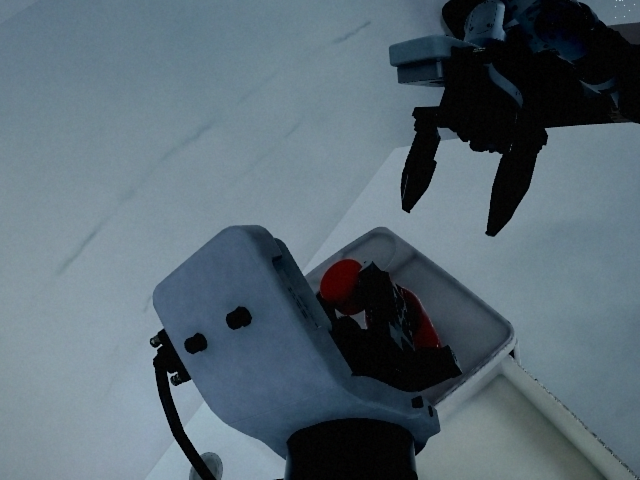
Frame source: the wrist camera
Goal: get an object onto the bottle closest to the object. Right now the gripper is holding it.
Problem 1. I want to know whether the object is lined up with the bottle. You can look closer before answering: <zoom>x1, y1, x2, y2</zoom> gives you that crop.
<zoom>320, 250, 420, 350</zoom>
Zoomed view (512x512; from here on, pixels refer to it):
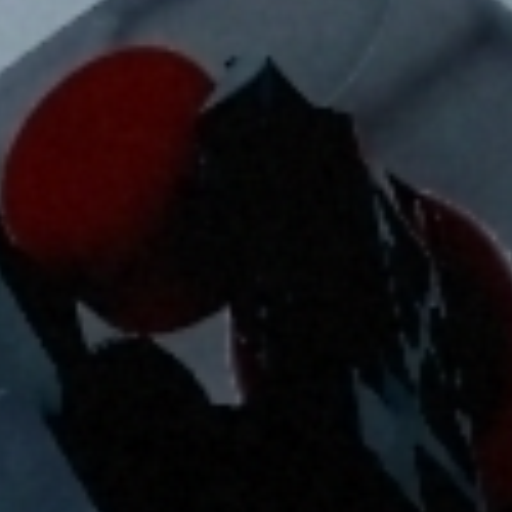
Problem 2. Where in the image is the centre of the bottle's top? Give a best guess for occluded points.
(273, 173)
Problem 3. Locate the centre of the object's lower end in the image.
(185, 229)
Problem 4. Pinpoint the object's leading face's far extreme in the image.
(141, 162)
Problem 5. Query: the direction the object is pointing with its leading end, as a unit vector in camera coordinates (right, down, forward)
[0.60, 0.61, 0.52]
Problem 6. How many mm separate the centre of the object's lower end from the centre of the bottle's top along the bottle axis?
4.1 mm
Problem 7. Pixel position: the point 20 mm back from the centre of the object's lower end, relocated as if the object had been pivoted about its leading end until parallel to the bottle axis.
(109, 125)
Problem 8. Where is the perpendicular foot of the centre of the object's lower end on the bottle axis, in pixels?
(260, 152)
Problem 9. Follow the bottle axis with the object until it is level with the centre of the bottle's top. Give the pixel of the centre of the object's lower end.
(199, 248)
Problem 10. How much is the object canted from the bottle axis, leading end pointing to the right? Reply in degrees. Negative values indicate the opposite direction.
7.4
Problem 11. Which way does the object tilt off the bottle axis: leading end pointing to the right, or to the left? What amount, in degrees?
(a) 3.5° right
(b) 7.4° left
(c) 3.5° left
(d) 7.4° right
d
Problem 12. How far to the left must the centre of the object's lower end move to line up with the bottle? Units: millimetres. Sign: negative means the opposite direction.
-13.1
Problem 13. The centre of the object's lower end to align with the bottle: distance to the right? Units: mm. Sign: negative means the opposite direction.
13.1
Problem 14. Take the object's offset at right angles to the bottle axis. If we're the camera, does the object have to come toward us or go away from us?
away from us
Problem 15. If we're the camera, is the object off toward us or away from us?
toward us
